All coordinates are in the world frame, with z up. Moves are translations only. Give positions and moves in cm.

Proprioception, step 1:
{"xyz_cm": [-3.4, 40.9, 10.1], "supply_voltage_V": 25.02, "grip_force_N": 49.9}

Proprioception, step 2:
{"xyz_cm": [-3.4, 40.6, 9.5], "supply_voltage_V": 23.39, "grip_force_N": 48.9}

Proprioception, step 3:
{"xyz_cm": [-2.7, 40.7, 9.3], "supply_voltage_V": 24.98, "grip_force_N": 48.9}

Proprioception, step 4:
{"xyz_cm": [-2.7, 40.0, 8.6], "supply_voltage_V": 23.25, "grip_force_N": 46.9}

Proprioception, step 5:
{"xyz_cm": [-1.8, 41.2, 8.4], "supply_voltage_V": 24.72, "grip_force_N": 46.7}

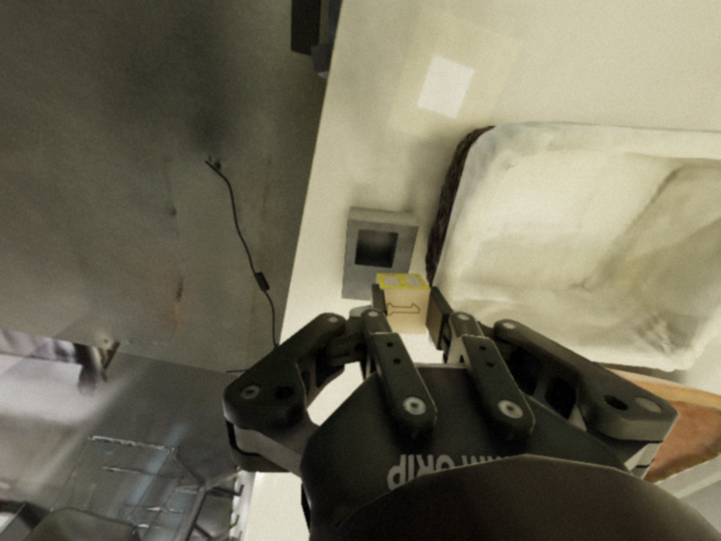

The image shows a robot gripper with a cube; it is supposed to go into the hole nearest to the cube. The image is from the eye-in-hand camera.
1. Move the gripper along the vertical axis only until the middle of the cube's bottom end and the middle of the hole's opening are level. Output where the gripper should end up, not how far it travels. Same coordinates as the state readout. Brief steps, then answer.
Now at [-1.8, 41.2, 8.4]
Move by [0.0, 0.0, -3.7]
x: -1.8 + 0.0 = -1.8
y: 41.2 + 0.0 = 41.2
z: 8.4 - 3.7 = 4.7
So: [-1.8, 41.2, 4.7]
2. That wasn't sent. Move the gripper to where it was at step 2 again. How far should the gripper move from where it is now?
[-1.6, -0.6, 1.1]
